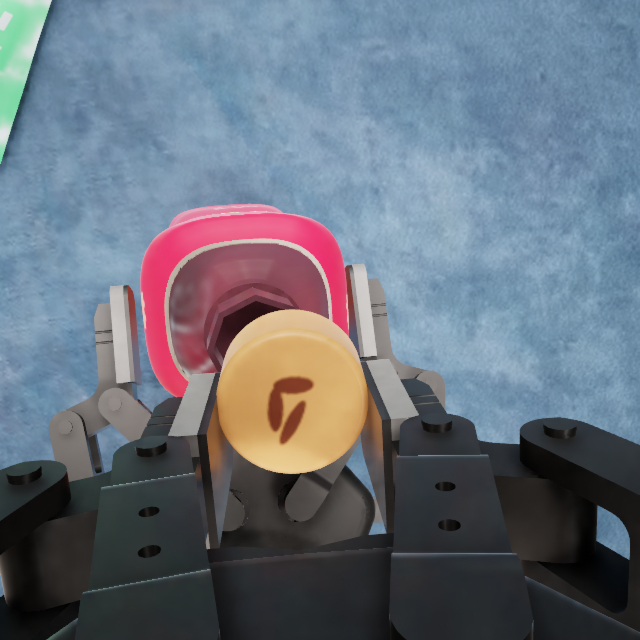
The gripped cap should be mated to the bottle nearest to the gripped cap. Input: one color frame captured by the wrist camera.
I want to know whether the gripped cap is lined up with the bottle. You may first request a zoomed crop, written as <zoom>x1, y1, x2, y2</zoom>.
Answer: <zoom>150, 220, 440, 510</zoom>
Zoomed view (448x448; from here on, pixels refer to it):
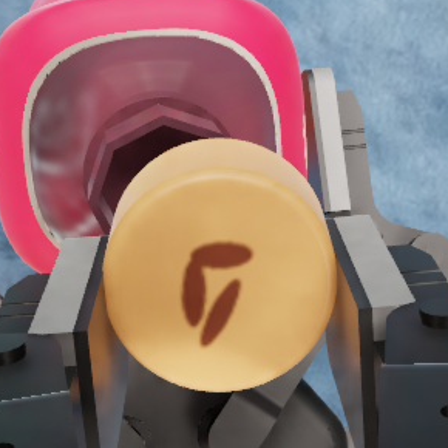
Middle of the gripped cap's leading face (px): (219, 243)
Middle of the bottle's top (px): (169, 195)
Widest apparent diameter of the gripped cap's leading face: 216 px
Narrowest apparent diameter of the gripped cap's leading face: 206 px
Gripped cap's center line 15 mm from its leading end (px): (220, 277)
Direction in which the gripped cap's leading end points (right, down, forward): [-0.04, -0.22, 0.98]
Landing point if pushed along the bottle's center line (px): (206, 214)

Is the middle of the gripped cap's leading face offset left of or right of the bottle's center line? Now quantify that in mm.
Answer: Right, 5.7 mm

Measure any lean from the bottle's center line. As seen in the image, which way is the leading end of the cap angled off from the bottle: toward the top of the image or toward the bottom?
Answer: top

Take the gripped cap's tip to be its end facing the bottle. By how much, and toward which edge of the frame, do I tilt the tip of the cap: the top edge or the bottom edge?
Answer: 2.9° toward the bottom edge

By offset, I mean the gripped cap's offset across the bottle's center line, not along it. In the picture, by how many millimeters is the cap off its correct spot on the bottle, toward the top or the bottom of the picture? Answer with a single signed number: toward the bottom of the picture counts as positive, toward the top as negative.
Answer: +3.2 mm

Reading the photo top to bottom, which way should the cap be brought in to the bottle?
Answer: Toward the top

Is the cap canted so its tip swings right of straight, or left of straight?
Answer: Right
